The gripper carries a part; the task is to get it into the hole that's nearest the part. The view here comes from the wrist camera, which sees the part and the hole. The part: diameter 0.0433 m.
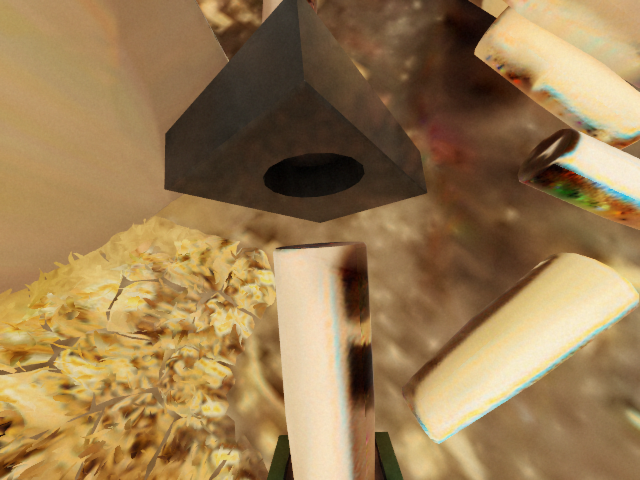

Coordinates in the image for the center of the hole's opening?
[314, 179]

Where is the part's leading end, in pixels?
[319, 244]

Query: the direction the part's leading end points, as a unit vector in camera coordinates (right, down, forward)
[-0.07, -1.00, -0.03]

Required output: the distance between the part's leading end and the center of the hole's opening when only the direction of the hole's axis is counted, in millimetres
32.5

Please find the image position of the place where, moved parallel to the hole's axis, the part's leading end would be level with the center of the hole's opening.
[313, 180]

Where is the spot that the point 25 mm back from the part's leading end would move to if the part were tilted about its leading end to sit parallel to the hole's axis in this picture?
[324, 299]

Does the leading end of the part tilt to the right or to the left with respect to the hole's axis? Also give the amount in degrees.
1.4° right

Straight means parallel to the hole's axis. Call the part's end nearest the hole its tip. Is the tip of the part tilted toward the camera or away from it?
toward
